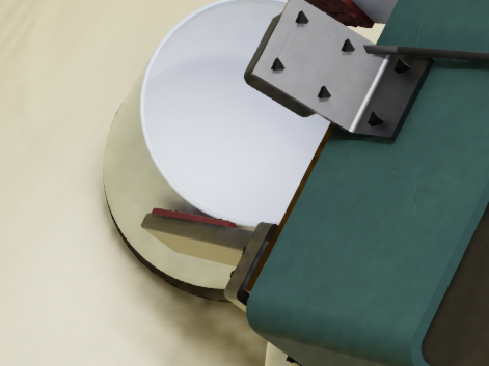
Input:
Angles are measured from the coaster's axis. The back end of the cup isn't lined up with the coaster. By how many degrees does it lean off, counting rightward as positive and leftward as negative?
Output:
+8°
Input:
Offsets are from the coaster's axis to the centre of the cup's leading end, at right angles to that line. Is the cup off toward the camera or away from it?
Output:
toward
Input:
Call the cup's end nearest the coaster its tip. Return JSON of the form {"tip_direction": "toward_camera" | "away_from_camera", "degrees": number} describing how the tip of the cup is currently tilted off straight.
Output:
{"tip_direction": "away_from_camera", "degrees": 6}
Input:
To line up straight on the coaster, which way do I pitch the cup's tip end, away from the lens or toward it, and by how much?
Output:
Toward the lens, 6°
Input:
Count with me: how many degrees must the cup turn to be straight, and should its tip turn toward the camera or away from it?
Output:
6 degrees, toward the camera.
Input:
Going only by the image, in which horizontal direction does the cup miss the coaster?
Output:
Leftward
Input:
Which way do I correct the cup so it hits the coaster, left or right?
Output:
right
